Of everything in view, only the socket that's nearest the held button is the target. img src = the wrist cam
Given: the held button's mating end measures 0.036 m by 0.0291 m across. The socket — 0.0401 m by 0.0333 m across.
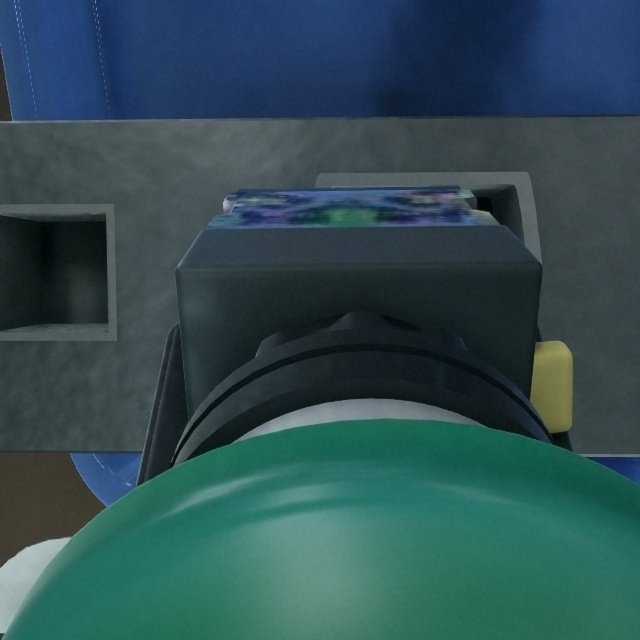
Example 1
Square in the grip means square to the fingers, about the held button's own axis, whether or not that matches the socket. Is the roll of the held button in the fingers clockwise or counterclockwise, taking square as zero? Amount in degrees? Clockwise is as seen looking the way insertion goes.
clockwise, 1 deg

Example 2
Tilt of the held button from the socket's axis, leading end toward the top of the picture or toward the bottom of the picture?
up

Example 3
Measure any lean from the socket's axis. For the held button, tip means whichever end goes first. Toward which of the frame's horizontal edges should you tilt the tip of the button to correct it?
Toward the bottom edge

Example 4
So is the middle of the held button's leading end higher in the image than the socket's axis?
no

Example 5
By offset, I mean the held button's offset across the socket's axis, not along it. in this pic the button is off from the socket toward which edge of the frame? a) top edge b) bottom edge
b

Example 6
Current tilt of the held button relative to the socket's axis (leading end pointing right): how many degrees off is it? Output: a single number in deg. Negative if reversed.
-1

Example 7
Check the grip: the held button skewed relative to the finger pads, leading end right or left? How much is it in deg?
left, 1 deg
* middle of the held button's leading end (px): (348, 285)
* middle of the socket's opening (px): (422, 271)
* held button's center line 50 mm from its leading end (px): (362, 488)
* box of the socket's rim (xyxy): [318, 184, 528, 357]
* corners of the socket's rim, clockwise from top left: (318, 185), (528, 184), (525, 357), (318, 357)
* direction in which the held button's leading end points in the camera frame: [0.01, -0.36, 0.93]
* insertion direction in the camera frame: [0.04, -0.07, 1.00]

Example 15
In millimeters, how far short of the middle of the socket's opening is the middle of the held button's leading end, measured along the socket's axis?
Can't tell exactly when looking along the axis: probably 35 to 50 mm. A look from the side would settle it.
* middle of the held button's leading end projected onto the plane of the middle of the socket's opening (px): (348, 281)
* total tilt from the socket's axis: 18 deg
